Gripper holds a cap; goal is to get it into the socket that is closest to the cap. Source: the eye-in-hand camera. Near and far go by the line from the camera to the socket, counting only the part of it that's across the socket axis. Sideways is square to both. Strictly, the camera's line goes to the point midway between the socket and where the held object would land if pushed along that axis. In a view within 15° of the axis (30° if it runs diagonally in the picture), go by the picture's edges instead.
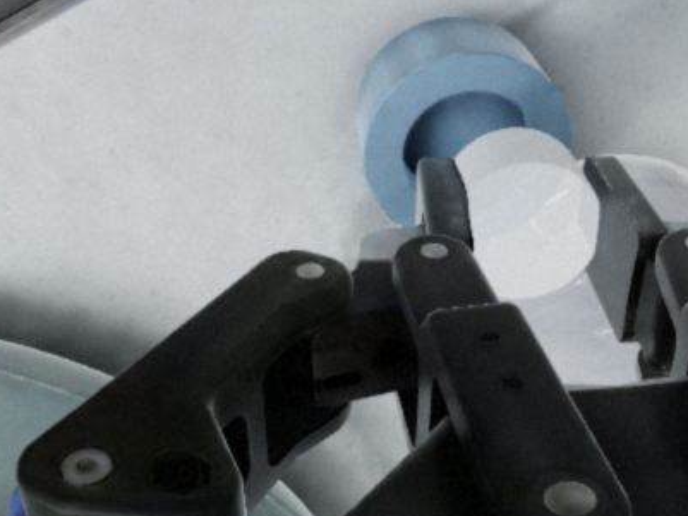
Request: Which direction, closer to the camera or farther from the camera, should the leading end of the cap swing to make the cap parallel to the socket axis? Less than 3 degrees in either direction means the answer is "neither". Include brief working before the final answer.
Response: If it were straight, the cap would be seen about 32° from end-on
It's seen about 27° from end-on
Its rear end leans 32 - 27 = 5° closer to the camera, so its leading end points farther from the camera
Answer: closer
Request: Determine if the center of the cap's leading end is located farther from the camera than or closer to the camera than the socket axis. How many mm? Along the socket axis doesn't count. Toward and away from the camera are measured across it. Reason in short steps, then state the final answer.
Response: Leading end at (512, 194), socket at (470, 153)
Gap along the axis ≈ 18.9 mm
Pushed straight in, it lands at (493, 154)
Its miss has a component of 10.1 px farther from the camera
Scale that way ≈ 3.87 px/mm
Offset = 10.1 / 3.87 = 2.6 mm
Answer: farther, 2.6 mm
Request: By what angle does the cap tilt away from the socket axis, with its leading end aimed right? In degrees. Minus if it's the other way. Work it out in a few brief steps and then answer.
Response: Leading end at (512, 194)
10 mm back along its center line: (520, 215)
If it were straight, that would be at (523, 219)
The difference has a component of 1.5 px left
At about 5.11 px/mm, that's 1.5 / 5.11 = 0.3 mm
Its rear end leans asin(0.3 / 10) = 2° that way, so its leading end points right
Answer: 2
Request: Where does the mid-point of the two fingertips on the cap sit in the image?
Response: (514, 200)
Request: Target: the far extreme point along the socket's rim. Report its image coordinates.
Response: (493, 205)
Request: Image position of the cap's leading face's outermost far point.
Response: (536, 251)
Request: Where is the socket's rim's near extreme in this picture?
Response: (444, 97)
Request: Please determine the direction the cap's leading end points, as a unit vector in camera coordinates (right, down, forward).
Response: [-0.01, -0.26, 0.97]
